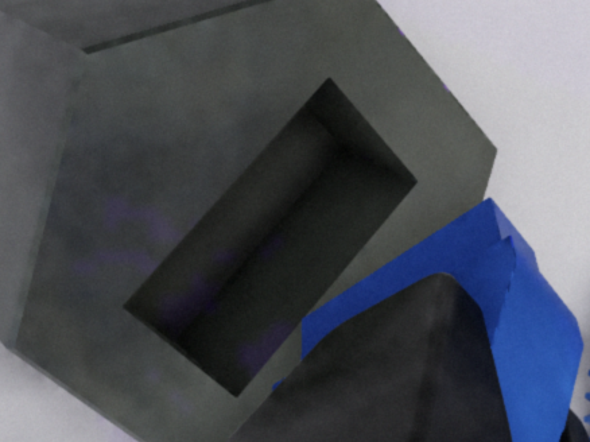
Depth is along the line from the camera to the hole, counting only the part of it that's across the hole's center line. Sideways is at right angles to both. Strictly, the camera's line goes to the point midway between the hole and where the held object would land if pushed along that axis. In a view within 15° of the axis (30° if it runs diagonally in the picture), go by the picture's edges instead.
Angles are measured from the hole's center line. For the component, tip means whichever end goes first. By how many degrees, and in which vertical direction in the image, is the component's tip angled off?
27.7° up

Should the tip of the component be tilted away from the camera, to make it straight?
No

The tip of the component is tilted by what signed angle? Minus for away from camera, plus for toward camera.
-15.8°

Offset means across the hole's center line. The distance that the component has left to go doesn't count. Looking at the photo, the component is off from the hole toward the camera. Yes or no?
No

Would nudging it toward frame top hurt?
Yes

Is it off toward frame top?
Yes
